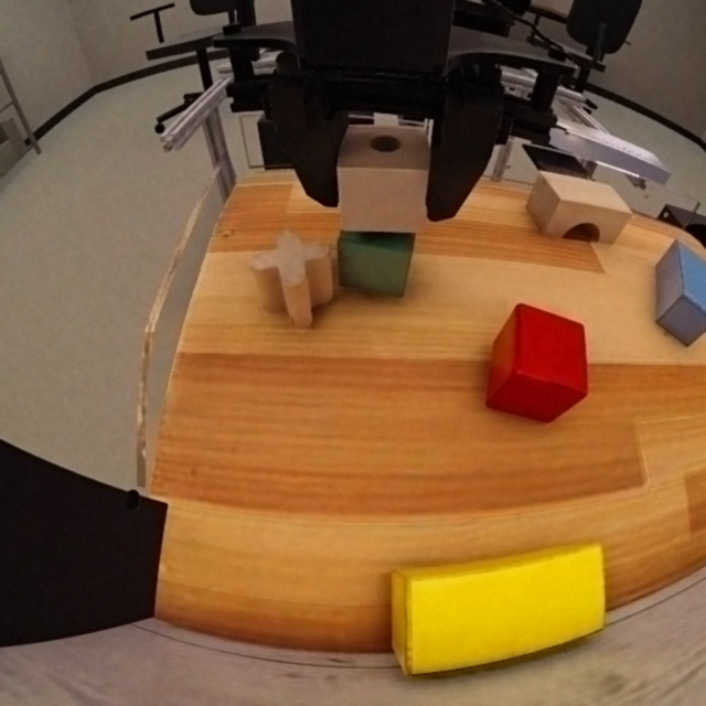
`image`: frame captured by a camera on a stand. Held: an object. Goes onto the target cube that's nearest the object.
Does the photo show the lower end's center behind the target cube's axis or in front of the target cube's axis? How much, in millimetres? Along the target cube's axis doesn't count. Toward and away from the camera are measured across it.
0.8 mm behind
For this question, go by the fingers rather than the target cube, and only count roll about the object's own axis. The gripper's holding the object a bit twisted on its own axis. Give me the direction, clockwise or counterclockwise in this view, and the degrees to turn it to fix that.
Clockwise, 9°
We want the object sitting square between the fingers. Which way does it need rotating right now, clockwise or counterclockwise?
It needs rotating clockwise, by 9°.
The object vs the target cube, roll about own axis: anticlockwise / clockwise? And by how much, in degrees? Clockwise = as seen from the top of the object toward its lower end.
10° anticlockwise
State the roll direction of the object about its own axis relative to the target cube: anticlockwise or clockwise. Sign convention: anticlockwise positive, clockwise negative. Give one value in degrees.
+10
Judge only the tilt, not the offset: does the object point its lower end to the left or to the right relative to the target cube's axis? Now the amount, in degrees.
1° right
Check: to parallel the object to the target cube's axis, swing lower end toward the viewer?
yes
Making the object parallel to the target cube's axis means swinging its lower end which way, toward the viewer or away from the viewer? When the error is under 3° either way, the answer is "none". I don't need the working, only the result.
toward
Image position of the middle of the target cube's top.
[380, 221]
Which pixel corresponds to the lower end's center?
[382, 206]
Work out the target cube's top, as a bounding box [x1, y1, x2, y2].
[336, 196, 419, 251]
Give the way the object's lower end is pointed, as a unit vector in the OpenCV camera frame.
[0.03, 0.41, 0.91]
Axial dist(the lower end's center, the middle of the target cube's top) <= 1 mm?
no
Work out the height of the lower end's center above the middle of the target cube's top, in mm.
7.1
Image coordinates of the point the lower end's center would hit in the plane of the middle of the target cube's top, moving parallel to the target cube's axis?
[381, 220]
